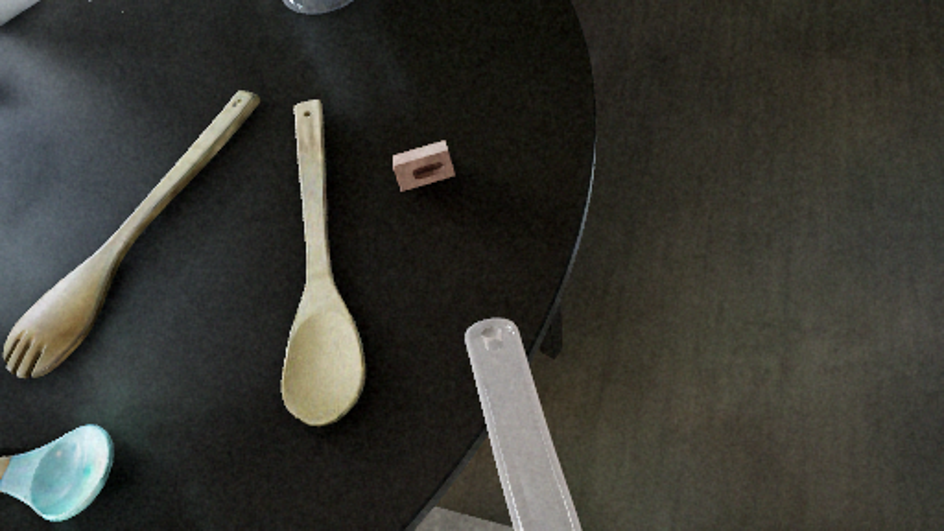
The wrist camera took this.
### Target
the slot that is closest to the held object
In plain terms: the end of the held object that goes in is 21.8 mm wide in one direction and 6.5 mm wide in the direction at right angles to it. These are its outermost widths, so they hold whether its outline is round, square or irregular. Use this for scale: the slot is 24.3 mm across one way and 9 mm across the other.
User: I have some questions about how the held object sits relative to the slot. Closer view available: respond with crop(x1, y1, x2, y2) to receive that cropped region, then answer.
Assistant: crop(260, 0, 680, 420)
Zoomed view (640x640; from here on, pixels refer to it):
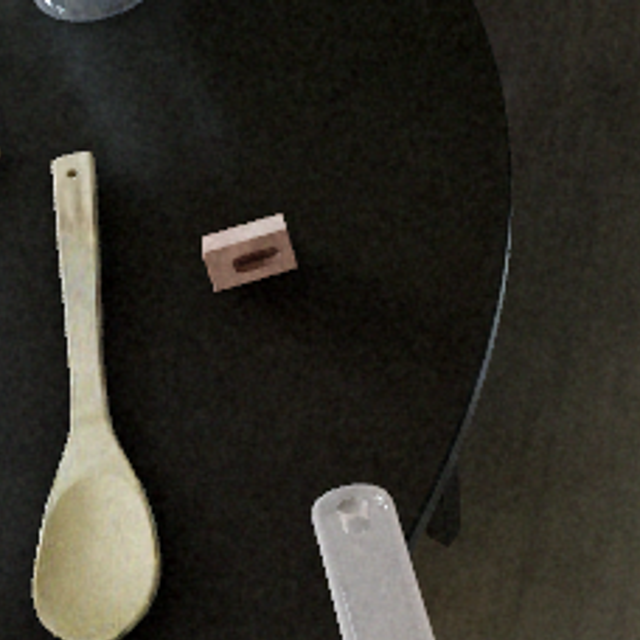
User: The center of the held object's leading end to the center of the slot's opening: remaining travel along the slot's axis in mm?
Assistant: Can't tell exactly at this size: probably 225 to 276 mm. A closer look would help.
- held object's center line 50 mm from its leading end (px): (379, 603)
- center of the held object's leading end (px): (347, 492)
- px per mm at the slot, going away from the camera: 2.0
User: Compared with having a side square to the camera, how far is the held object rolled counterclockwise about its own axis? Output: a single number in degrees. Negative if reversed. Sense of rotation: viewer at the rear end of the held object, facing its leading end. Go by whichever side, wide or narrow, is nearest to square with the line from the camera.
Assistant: -5
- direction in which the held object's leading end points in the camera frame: [-0.12, -0.43, 0.90]
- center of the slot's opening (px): (256, 260)
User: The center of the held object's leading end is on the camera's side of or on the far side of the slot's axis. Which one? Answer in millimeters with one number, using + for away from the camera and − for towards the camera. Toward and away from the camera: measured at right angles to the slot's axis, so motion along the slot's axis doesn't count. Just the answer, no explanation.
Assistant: -0.9
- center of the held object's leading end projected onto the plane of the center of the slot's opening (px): (282, 252)
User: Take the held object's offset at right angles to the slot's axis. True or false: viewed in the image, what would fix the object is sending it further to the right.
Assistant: False
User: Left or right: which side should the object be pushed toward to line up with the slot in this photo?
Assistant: left
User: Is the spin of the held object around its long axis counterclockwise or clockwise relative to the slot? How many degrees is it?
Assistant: clockwise, 5°
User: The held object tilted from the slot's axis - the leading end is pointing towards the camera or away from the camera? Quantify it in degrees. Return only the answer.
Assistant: towards, 1°
